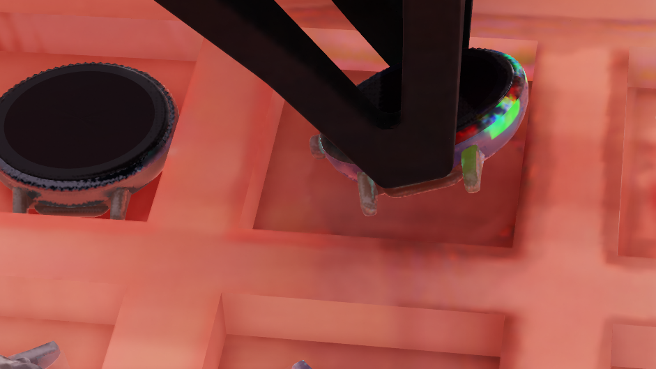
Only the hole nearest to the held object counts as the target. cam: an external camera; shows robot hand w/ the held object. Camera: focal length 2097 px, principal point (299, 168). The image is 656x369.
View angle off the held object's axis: 63°
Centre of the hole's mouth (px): (393, 130)
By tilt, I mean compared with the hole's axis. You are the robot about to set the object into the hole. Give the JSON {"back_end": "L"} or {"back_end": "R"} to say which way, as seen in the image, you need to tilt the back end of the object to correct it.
{"back_end": "R"}
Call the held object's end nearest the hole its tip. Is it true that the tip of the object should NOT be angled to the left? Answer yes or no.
no
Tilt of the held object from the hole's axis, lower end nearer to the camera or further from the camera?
Nearer
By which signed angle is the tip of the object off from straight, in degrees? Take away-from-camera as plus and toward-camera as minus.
-12°
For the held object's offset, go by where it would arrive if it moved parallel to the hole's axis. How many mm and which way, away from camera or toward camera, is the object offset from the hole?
18.7 mm toward the camera.
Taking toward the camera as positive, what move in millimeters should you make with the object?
-18.7 mm
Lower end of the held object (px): (435, 144)
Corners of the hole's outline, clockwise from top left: (289, 27), (538, 40), (513, 249), (234, 229)
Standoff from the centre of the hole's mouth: 0.0116 m
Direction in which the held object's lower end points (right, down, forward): [0.33, 0.83, 0.44]
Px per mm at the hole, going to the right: 4.7
